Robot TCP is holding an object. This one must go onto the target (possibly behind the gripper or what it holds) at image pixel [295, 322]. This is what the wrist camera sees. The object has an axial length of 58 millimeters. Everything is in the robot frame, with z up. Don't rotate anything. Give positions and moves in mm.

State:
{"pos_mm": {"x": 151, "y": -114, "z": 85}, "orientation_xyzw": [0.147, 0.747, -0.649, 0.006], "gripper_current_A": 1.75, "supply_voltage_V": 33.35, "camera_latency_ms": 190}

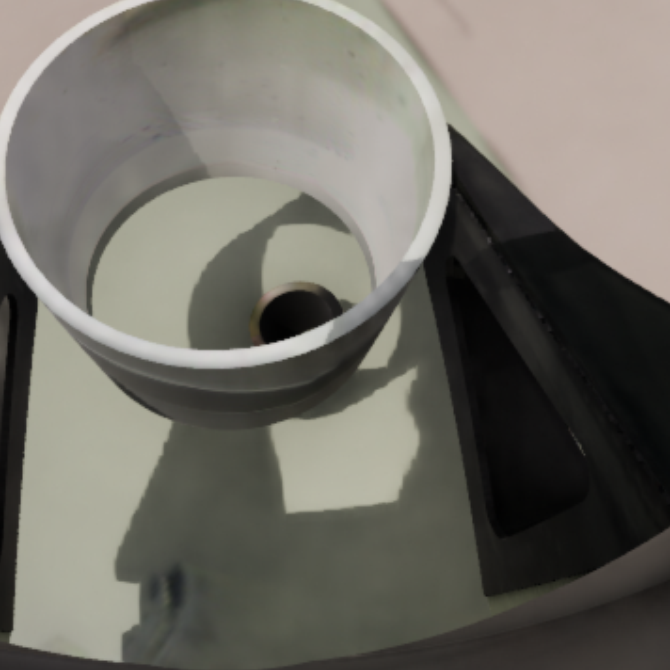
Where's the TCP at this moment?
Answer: {"x": 151, "y": -114, "z": 85}
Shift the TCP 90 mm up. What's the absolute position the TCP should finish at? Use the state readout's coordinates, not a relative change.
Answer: {"x": 151, "y": -114, "z": 175}
